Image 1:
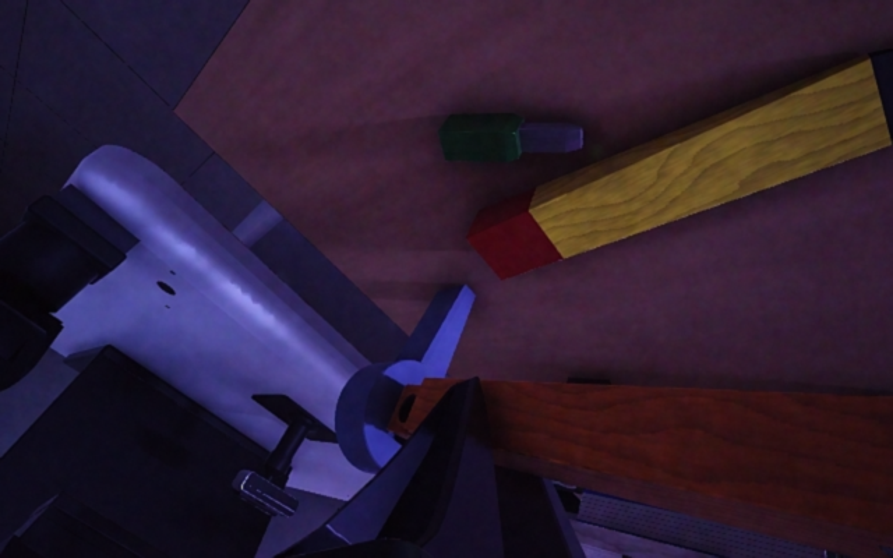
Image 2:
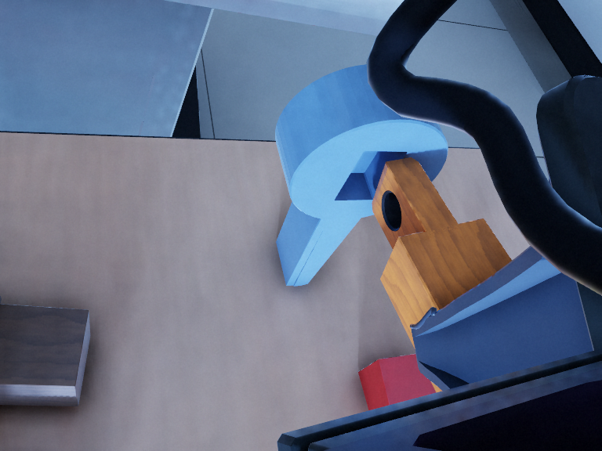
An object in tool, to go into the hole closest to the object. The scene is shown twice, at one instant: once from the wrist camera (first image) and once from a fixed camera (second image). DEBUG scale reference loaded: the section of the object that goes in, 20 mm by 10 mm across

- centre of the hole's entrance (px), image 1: [411, 417]
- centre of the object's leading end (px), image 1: [403, 410]
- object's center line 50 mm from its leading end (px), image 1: [481, 422]
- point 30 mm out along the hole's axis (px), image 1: [460, 418]
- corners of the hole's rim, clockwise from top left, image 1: [412, 383], [432, 401], [409, 452], [387, 434]
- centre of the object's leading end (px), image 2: [390, 180]
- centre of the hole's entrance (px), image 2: [369, 177]
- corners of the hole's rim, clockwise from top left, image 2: [364, 150], [408, 151], [373, 199], [333, 200]
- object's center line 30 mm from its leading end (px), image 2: [437, 260]
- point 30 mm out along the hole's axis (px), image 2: [400, 265]
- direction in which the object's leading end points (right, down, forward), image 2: [-0.32, -0.77, 0.56]
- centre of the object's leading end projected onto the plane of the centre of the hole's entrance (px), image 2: [388, 175]
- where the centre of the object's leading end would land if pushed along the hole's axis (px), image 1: [400, 410]
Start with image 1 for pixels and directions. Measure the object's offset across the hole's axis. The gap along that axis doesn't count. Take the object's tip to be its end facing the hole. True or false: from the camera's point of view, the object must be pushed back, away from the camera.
True
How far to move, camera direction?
6 mm away from the camera.
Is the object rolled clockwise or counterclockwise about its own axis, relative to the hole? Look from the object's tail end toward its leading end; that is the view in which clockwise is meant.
counterclockwise
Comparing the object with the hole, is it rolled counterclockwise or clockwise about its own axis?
counterclockwise
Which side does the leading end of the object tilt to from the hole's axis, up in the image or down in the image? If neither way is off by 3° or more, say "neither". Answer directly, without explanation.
up
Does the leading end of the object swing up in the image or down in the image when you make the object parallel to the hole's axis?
down
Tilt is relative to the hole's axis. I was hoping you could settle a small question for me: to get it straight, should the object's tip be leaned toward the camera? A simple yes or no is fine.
Yes
